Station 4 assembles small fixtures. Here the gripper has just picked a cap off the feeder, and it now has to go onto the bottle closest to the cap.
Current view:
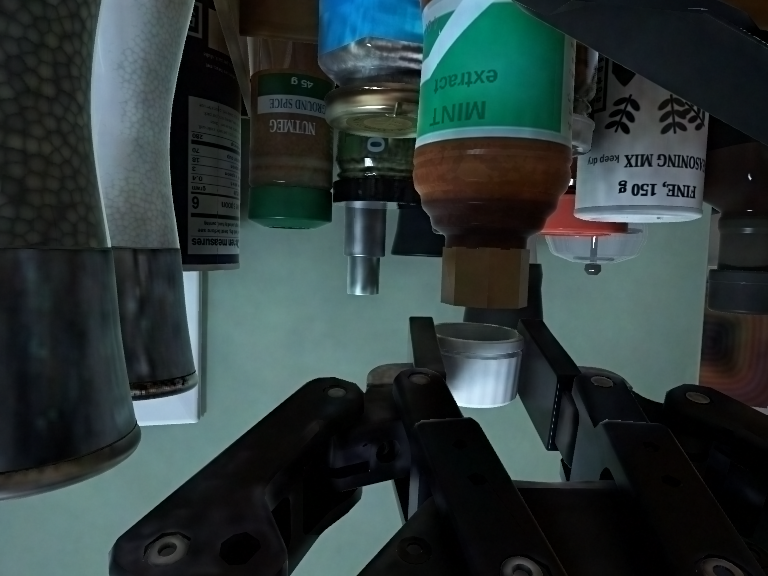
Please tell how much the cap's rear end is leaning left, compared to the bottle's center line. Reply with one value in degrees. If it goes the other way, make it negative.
1
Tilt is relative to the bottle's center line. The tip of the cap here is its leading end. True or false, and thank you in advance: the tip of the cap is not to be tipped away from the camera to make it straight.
False
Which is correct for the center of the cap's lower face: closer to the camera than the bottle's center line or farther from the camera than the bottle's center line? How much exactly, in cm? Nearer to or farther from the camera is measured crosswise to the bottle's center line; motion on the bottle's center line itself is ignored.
Hard to tell from this view: probably between 0.20 cm closer and 1.20 cm farther. A closer look or another angle would help.
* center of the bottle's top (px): [483, 304]
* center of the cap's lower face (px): [473, 331]
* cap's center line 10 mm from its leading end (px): [471, 363]
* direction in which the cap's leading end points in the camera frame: [0.04, -0.99, -0.13]
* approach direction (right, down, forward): [0.03, -1.00, -0.07]
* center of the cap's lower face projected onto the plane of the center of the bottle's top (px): [475, 302]
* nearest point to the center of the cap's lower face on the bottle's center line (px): [482, 333]
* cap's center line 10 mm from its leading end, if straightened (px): [472, 364]
